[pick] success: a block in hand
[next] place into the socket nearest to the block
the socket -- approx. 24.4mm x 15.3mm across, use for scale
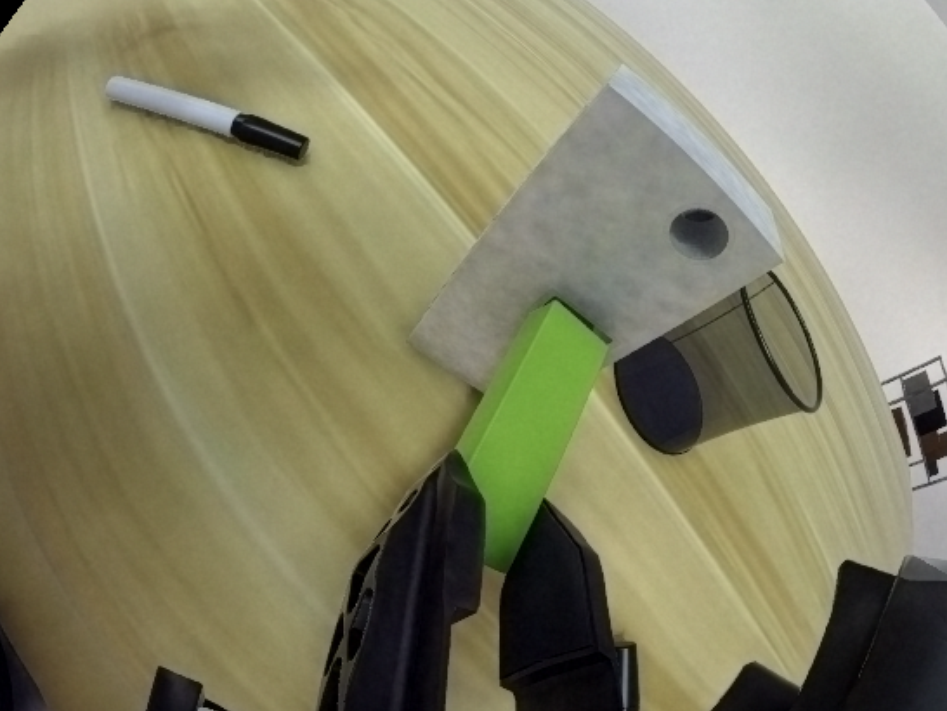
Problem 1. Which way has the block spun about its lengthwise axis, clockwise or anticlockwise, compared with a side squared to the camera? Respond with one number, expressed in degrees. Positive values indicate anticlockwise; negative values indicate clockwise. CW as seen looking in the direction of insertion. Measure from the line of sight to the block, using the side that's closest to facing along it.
-26.7
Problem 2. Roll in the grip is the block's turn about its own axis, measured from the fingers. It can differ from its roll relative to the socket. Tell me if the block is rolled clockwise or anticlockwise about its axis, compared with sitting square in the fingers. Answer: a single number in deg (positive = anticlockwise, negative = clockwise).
-1.6
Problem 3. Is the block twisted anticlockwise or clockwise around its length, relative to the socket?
Clockwise
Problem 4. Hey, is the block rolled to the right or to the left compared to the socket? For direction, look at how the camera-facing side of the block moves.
Right
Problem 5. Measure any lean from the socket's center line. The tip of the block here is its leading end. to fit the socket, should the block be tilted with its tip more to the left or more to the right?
left
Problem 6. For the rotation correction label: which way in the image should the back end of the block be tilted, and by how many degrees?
Right, 5.1°
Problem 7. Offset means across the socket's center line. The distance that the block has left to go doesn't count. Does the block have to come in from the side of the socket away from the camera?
No
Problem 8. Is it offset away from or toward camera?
Toward
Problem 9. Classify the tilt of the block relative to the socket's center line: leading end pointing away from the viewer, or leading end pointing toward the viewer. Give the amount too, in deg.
Toward, 9.5 deg
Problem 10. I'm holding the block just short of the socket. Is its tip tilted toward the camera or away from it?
Toward the camera.
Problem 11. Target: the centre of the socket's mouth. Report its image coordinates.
(570, 329)
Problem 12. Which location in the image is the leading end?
(569, 329)
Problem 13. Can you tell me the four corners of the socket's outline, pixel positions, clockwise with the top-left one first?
(528, 318), (555, 295), (613, 340), (584, 358)
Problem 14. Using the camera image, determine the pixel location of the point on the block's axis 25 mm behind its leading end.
(537, 396)
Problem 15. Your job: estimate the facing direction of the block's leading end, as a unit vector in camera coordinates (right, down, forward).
[0.43, -0.81, 0.40]
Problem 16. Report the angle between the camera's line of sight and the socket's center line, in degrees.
47.3 deg
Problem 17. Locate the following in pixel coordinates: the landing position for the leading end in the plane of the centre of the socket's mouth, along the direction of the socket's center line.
(572, 319)
